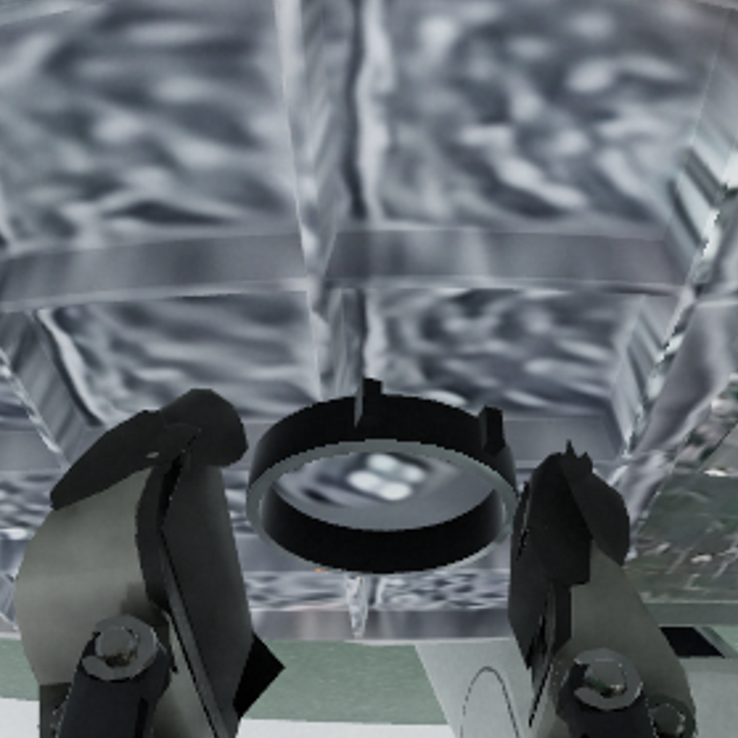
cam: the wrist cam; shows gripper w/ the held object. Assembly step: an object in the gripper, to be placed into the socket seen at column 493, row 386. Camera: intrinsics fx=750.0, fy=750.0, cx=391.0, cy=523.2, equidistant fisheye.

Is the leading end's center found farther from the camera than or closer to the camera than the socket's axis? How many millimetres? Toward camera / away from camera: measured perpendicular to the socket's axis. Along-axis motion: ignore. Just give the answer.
Closer, 9.8 mm
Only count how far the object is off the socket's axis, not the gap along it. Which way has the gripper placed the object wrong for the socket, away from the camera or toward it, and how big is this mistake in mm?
Toward the camera, 9.8 mm.
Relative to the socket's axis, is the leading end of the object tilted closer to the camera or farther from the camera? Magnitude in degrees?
Closer, 1°
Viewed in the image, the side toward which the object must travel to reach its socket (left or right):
Right
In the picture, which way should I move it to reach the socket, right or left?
right
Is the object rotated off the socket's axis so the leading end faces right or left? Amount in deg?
Right, 1°
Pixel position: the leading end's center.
x=382, y=463
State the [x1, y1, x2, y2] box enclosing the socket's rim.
[324, 289, 680, 462]
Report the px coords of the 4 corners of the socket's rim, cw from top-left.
x=324, y=289, x=680, y=296, x=614, y=461, x=342, y=462
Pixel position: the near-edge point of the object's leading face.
x=368, y=385
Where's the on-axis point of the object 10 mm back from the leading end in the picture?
x=382, y=511
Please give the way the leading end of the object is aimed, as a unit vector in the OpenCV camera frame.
[0.01, -0.88, 0.48]
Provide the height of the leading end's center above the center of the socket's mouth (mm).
24.7 mm
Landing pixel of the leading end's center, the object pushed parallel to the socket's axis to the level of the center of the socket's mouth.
x=382, y=360
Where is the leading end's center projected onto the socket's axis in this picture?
x=504, y=485
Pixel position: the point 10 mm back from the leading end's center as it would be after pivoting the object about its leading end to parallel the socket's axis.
x=383, y=511
